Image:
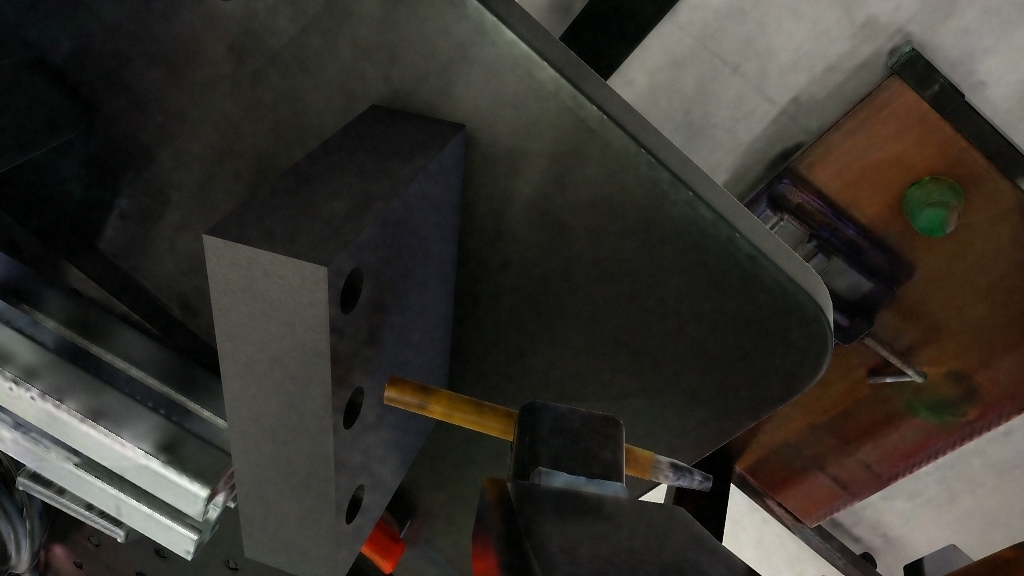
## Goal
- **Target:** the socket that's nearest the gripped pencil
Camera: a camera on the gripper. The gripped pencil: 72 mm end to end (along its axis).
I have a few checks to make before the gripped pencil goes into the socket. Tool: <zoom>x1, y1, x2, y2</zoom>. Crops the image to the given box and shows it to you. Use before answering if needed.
<zoom>310, 310, 560, 560</zoom>
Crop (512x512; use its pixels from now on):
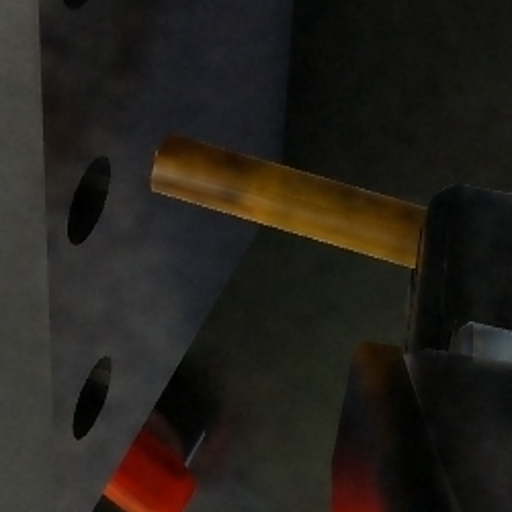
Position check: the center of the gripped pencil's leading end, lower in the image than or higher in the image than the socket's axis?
higher
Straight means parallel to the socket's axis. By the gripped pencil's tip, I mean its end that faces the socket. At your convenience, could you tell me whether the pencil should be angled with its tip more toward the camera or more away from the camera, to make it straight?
Away
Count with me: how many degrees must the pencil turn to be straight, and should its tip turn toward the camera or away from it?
6.9 degrees, away from the camera.
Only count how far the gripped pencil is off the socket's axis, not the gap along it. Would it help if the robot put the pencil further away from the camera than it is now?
Yes
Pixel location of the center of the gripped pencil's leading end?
(152, 159)
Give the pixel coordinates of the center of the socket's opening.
(89, 200)
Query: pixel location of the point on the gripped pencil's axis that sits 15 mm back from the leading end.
(287, 198)
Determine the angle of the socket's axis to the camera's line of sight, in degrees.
70.3
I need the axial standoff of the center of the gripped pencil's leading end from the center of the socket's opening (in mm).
6.4
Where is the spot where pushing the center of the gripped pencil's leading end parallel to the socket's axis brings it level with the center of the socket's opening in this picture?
(98, 143)
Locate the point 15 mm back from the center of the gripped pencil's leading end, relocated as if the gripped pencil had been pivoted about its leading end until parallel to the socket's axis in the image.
(284, 198)
